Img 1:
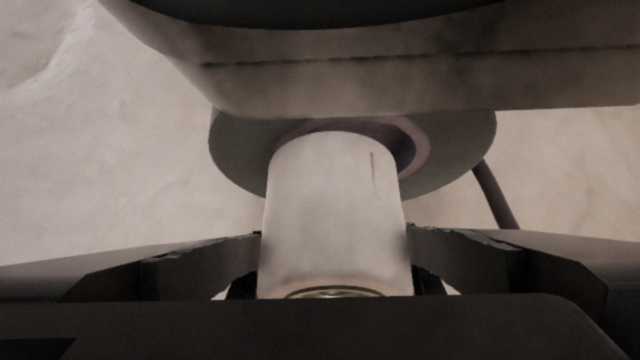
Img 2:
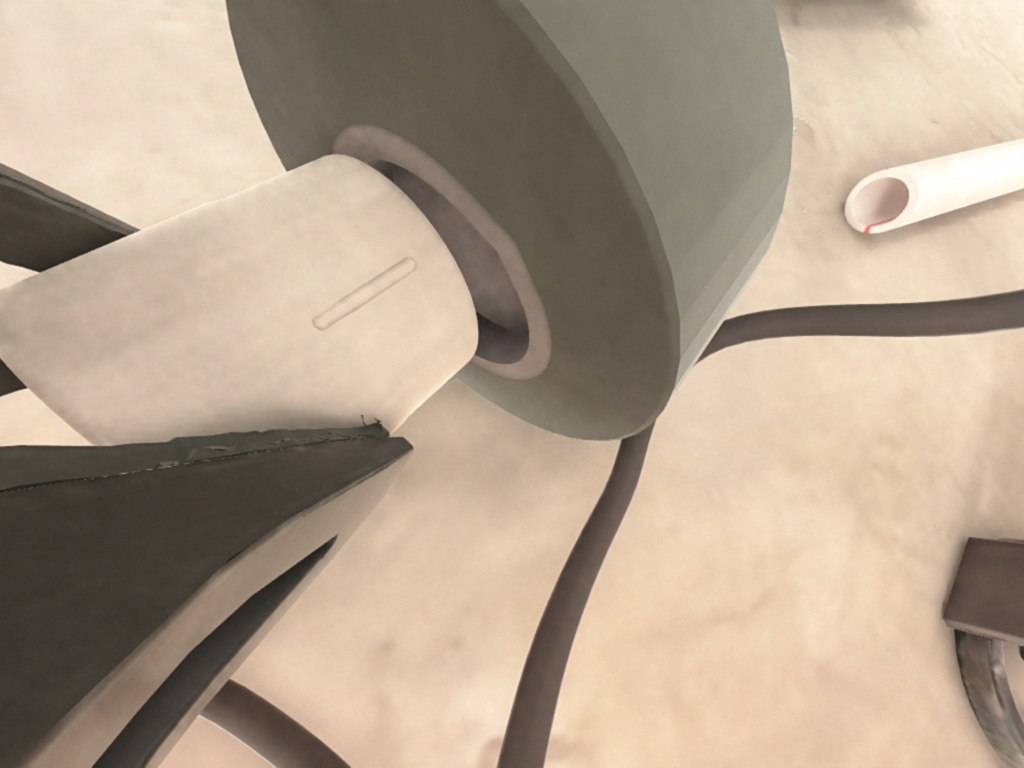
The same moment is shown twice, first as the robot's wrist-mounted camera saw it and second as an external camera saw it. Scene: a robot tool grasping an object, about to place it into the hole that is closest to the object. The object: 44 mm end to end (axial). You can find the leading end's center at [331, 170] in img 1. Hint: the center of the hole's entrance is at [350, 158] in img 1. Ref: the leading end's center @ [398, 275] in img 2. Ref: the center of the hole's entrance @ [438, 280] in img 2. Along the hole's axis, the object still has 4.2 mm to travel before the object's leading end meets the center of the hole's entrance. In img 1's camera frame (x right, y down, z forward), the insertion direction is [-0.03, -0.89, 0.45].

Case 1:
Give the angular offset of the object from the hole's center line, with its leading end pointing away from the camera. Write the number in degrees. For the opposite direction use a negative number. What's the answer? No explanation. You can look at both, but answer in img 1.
7

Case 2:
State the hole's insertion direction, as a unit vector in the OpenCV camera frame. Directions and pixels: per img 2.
[0.63, -0.70, 0.34]

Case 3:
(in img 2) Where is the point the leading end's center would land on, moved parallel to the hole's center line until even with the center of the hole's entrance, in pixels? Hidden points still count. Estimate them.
[414, 262]

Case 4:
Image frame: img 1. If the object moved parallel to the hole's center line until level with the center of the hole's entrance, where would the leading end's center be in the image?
[331, 159]

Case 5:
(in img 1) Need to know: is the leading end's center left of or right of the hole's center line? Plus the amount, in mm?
6.2 mm left

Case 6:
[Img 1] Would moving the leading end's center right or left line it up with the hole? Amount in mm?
6.2 mm right

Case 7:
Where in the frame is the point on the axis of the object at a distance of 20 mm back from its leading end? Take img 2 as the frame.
[305, 337]

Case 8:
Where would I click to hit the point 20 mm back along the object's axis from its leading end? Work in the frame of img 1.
[333, 224]

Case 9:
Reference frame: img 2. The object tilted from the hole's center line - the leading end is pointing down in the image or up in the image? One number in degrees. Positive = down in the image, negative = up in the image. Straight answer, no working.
5

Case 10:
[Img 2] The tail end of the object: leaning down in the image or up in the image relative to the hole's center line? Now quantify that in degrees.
5° up
